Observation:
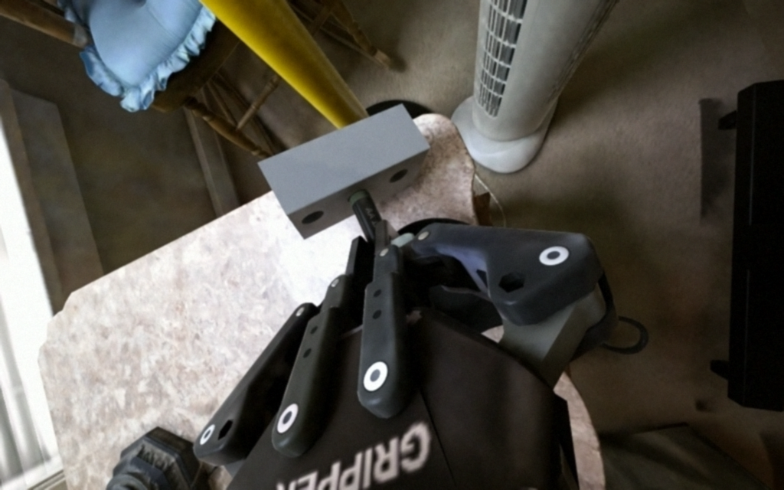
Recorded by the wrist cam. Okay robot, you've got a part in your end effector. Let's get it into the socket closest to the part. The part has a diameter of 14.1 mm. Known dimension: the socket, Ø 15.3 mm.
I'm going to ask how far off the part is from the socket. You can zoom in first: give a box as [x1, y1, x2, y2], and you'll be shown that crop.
[310, 170, 410, 270]
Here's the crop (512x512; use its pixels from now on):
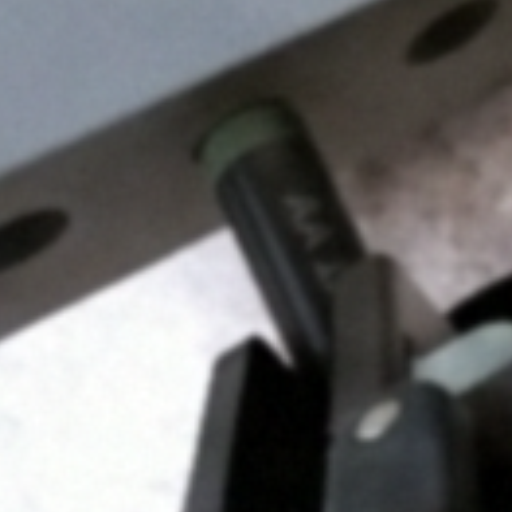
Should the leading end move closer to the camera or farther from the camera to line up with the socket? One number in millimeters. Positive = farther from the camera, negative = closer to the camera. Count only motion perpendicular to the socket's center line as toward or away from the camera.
+8.1
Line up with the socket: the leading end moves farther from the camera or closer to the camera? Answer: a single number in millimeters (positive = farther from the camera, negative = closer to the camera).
+8.1
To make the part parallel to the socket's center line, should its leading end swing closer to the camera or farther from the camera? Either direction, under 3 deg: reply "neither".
Closer
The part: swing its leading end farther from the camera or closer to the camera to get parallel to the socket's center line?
Closer
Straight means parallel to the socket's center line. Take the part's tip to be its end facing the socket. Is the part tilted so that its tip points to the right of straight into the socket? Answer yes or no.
yes
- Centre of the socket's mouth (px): [242, 132]
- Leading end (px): [249, 134]
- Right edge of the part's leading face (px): [299, 109]
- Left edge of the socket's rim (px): [192, 162]
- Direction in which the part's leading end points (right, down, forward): [-0.41, -0.84, 0.37]
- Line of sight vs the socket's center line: 70 deg
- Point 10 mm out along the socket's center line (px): [280, 196]
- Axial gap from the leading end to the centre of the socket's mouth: 3.6 mm
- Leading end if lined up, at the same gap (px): [256, 155]
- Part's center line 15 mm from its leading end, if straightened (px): [309, 234]
